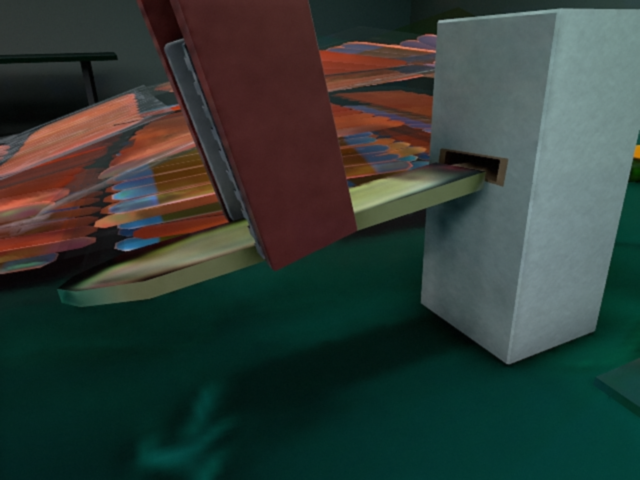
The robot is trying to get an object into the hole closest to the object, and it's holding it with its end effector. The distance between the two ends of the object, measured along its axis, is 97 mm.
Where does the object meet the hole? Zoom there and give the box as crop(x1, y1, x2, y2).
crop(270, 70, 510, 310)
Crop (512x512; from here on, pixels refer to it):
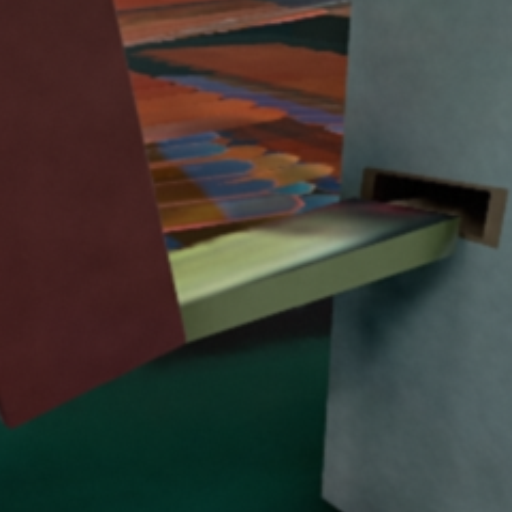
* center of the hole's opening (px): (426, 199)
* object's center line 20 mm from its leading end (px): (268, 261)
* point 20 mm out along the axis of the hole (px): (288, 220)
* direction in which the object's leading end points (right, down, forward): [0.89, -0.29, 0.35]
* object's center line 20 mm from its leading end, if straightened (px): (268, 241)
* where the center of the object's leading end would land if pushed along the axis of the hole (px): (415, 217)

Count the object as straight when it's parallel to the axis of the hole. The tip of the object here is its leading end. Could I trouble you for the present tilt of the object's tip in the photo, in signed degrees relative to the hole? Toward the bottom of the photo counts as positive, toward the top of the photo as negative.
-6.4°

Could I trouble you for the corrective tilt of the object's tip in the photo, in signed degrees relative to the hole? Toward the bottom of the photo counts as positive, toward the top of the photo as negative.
+6.4°

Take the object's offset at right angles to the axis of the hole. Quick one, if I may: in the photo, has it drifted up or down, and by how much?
Down, 2.0 mm

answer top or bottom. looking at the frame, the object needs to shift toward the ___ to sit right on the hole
top

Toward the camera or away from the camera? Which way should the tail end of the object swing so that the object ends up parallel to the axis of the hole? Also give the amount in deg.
2.1° toward

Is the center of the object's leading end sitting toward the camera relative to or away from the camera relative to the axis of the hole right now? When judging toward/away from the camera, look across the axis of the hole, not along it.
away

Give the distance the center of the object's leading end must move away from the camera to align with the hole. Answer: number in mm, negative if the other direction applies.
-2.3
